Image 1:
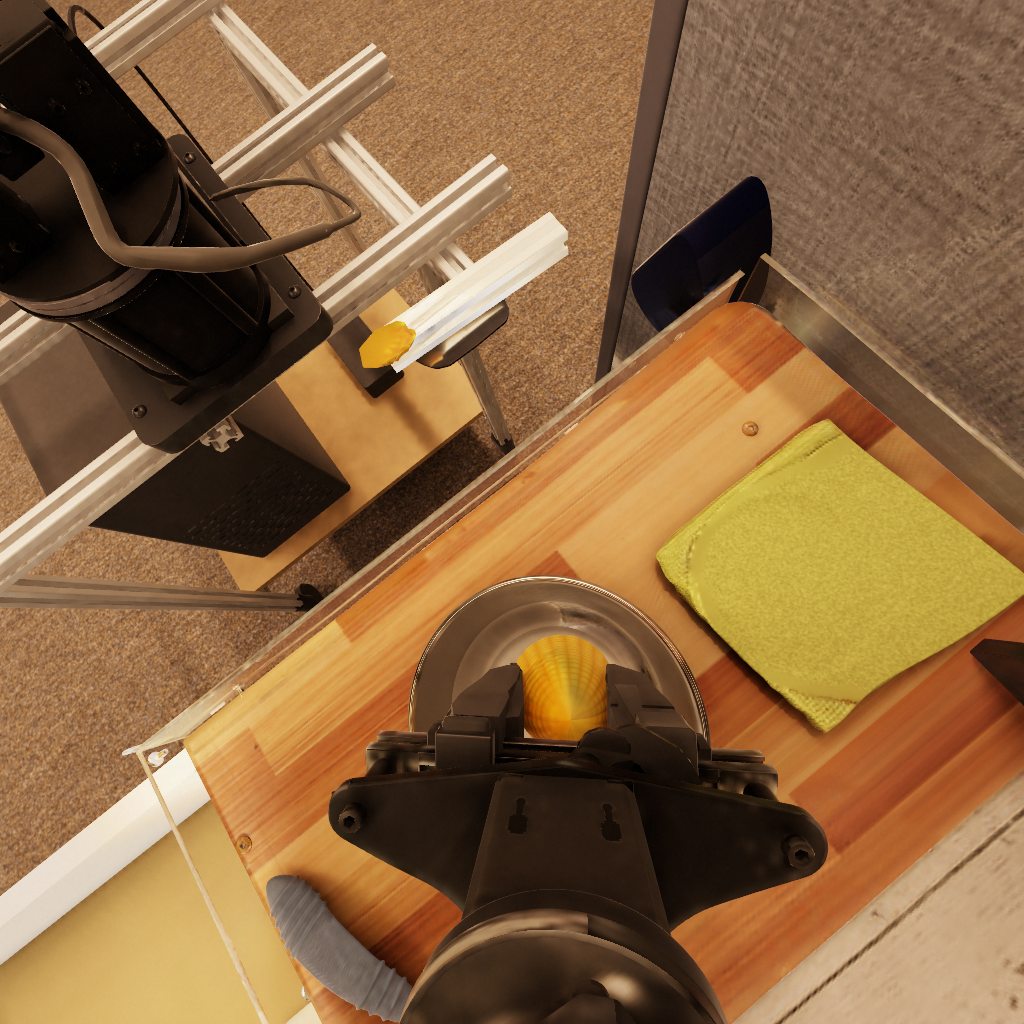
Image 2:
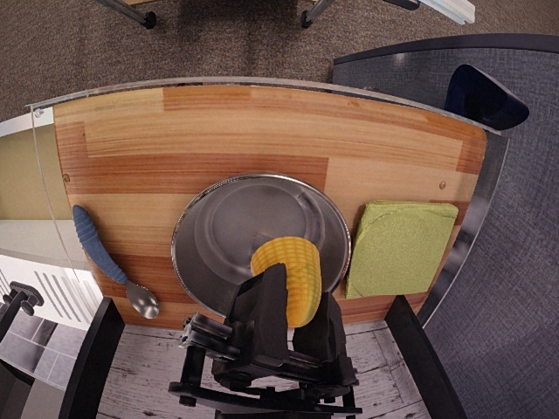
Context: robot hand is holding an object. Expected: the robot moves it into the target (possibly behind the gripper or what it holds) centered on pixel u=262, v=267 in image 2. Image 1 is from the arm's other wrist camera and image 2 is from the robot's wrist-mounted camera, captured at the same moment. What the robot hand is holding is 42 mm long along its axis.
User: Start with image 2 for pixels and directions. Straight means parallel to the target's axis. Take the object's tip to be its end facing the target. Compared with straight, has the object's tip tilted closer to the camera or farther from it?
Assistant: Closer to the camera.

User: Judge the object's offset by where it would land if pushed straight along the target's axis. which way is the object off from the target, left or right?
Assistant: right

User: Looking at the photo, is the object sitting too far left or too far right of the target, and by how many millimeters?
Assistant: Too far right, 14 mm

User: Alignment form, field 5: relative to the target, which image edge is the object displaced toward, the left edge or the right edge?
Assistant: Right edge

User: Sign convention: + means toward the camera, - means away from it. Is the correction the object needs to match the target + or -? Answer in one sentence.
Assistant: The correction is -.

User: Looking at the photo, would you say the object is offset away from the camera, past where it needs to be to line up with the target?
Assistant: No
